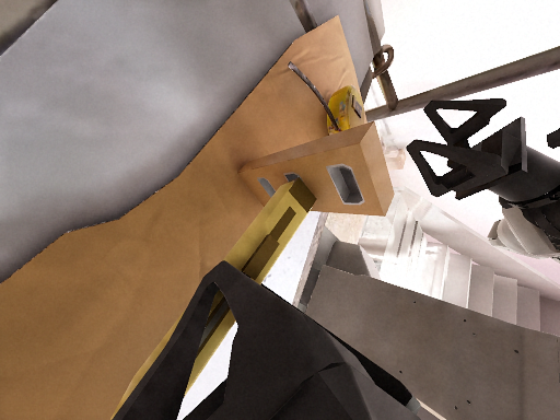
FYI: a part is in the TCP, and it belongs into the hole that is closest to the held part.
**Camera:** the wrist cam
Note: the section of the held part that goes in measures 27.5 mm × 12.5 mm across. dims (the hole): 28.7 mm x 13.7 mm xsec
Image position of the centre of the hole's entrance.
(299, 188)
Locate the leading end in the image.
(302, 189)
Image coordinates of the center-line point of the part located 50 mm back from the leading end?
(264, 242)
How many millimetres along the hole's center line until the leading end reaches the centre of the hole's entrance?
1.2 mm
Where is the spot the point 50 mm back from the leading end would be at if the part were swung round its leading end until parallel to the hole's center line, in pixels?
(263, 242)
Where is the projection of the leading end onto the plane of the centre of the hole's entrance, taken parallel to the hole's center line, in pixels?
(303, 188)
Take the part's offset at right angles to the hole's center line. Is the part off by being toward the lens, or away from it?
Toward the lens, 2.8 mm.
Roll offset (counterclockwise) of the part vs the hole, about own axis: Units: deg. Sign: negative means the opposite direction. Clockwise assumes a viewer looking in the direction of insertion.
11
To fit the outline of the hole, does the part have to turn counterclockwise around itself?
No
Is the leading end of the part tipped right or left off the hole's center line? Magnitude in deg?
Left, 1 degree
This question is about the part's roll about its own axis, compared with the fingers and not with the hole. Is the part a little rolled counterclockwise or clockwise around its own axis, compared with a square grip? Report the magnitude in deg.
Counterclockwise, 10 degrees
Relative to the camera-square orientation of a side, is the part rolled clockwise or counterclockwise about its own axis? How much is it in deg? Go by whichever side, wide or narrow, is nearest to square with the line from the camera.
Clockwise, 24 degrees
